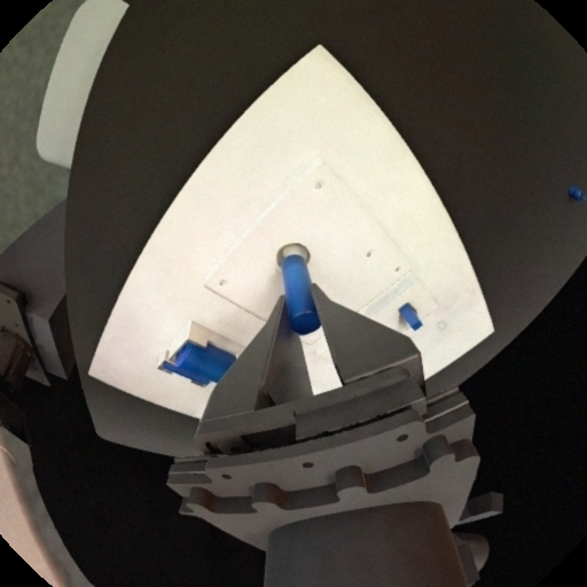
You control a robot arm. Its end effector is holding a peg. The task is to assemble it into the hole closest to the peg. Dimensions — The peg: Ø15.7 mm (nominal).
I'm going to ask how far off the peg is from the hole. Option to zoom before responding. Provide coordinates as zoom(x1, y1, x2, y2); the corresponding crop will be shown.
zoom(230, 190, 370, 330)
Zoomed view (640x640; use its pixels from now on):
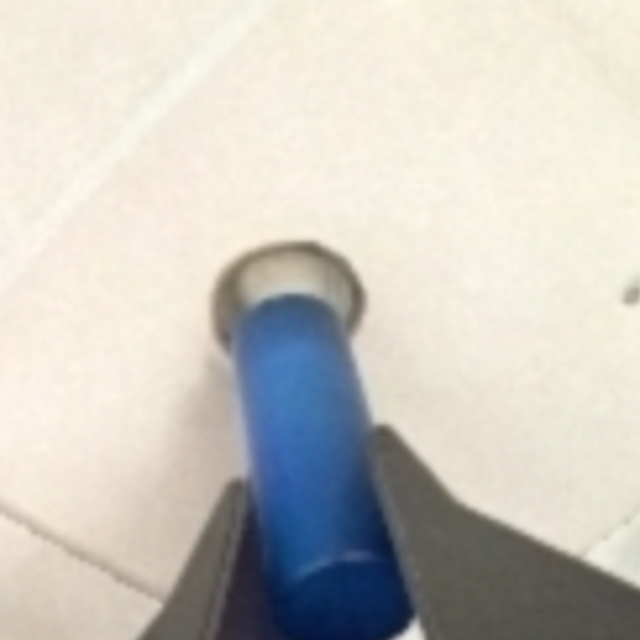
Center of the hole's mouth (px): [285, 308]
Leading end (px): [289, 341]
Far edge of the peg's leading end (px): [299, 387]
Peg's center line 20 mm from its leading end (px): [309, 434]
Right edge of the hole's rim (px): [350, 294]
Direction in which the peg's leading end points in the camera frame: [-0.12, -0.64, 0.76]
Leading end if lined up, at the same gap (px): [295, 351]
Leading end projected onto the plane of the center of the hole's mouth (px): [280, 299]
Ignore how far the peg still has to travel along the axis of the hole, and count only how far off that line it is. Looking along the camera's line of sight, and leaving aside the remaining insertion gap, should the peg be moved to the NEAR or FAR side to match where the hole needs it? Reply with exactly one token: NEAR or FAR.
FAR
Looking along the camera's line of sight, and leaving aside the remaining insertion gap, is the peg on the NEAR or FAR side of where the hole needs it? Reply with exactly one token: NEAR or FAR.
NEAR
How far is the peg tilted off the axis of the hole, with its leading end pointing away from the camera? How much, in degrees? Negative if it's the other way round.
0
